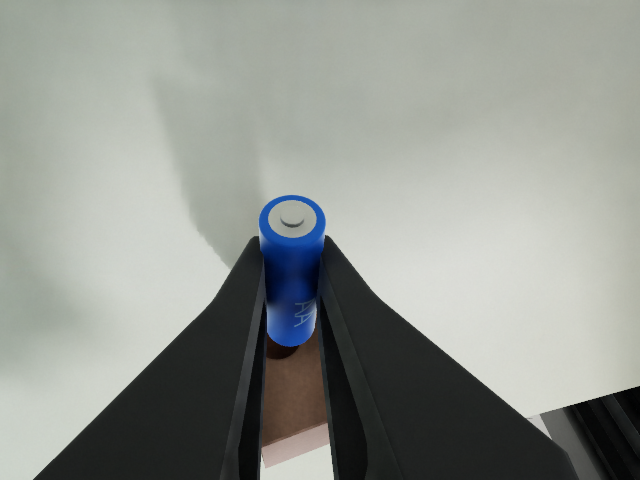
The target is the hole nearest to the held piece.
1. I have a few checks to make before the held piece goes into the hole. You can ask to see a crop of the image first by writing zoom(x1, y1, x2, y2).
zoom(190, 230, 400, 440)
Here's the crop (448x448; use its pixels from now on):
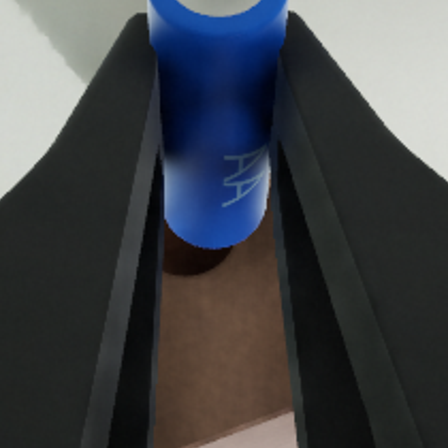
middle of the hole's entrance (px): [186, 226]
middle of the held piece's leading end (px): [214, 203]
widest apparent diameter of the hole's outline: 103 px
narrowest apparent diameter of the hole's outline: 95 px
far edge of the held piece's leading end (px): [213, 157]
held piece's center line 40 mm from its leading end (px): [217, 30]
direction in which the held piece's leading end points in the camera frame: [-0.06, 0.59, 0.80]
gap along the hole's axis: 12 mm
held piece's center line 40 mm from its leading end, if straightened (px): [216, 40]
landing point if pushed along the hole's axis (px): [213, 239]

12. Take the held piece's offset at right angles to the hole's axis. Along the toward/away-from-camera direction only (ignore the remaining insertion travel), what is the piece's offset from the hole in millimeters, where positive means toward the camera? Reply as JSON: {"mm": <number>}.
{"mm": 2}

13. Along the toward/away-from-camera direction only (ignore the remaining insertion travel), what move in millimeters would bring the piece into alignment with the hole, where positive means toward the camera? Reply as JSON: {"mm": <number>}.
{"mm": -2}

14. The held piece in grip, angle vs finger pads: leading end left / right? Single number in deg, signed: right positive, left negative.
0

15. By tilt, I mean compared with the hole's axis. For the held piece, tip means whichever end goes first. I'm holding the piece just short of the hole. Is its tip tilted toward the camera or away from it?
Toward the camera.

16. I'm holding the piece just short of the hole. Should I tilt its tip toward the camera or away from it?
Away from the camera.
